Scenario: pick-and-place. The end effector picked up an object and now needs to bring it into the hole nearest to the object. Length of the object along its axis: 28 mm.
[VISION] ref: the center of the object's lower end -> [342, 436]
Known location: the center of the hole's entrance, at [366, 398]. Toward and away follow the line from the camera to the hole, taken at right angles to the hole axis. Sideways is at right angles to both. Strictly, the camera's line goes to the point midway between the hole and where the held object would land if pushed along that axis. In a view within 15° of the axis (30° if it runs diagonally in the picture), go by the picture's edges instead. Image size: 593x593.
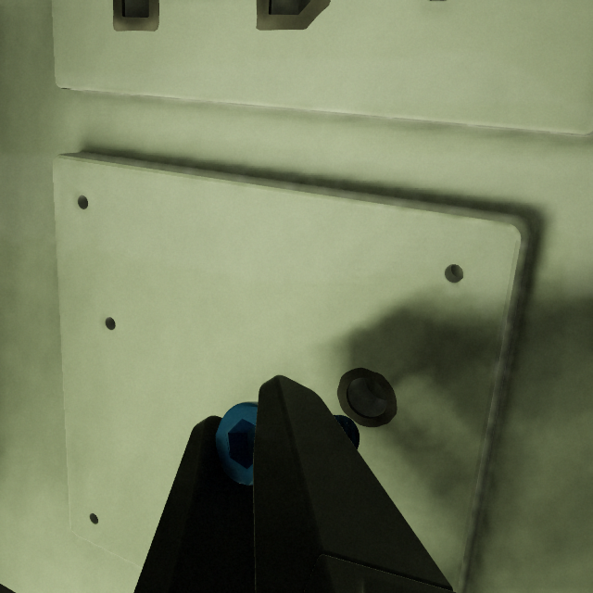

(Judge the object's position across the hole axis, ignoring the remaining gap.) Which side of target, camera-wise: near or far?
Far.
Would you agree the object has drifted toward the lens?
No
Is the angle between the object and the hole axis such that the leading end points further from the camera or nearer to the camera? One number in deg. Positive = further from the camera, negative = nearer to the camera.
10
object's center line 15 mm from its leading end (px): [294, 439]
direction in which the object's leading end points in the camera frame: [0.61, 0.14, 0.78]
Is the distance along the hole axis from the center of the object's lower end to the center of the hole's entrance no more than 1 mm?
no
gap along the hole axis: 9.0 mm
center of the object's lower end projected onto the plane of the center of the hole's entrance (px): [360, 418]
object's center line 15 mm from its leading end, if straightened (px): [306, 473]
